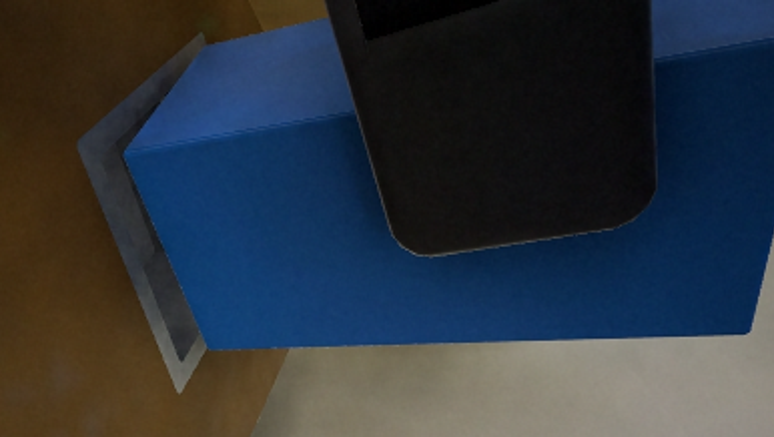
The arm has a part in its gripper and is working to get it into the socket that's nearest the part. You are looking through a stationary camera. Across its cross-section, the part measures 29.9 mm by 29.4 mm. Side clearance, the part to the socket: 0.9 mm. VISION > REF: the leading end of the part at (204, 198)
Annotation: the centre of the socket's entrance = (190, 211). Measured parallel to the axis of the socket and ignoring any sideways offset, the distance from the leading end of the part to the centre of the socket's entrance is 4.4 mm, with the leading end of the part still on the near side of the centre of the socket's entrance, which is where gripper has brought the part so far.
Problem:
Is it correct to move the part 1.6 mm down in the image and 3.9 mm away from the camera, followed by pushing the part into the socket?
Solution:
No. Swing the part's rear end 3 degrees down in the image, pivoting on its leading end. Twist it 4 degrees clockwise, as seen from its rear end. Then make that move, and push it straight in.
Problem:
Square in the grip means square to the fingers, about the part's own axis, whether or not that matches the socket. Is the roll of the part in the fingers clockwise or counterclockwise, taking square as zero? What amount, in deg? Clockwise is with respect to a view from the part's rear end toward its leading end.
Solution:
counterclockwise, 3 degrees
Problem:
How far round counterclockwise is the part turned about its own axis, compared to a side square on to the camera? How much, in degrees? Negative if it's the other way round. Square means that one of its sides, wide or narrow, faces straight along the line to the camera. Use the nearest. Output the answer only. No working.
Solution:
29
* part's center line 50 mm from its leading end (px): (631, 141)
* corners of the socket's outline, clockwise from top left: (99, 157), (200, 61), (251, 247), (181, 364)
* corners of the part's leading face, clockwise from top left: (202, 45), (261, 228), (207, 352), (119, 153)
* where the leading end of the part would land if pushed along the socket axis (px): (176, 200)
